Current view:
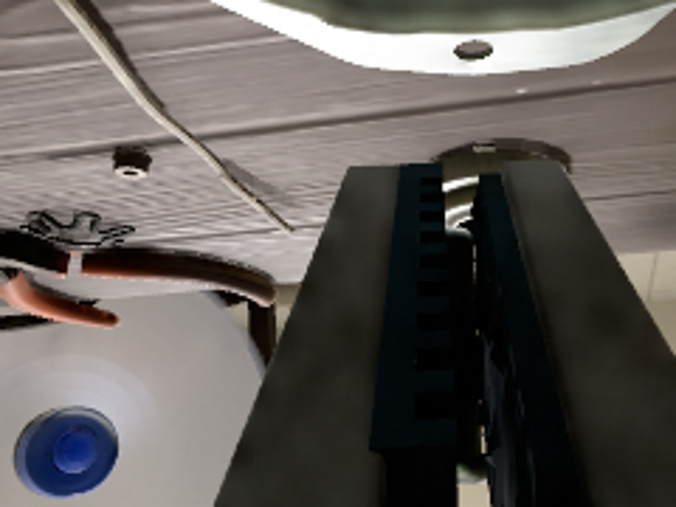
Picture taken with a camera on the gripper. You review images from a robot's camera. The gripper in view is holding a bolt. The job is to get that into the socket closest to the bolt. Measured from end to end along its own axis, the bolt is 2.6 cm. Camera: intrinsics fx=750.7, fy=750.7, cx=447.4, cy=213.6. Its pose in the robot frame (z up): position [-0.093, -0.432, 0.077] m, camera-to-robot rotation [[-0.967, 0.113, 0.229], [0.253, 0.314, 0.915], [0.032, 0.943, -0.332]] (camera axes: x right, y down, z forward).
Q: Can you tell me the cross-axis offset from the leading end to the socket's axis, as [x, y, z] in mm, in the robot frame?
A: [-3.2, 0.2, 0.0]
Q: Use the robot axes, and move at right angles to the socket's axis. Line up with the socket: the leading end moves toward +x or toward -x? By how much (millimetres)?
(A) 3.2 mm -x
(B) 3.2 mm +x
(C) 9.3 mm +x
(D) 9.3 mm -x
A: A
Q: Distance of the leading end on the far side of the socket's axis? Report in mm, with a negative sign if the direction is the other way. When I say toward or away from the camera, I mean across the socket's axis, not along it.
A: +0.5
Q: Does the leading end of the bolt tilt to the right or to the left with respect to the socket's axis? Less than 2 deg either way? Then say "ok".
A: ok
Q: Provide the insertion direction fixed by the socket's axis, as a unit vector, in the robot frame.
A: [0.00, 0.00, -1.00]
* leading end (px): (453, 230)
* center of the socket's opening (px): (473, 50)
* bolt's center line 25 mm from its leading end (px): (462, 472)
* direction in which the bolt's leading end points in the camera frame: [-0.03, -0.96, 0.28]
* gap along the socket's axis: 22.2 mm
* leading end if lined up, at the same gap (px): (482, 228)
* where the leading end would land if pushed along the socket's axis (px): (447, 54)
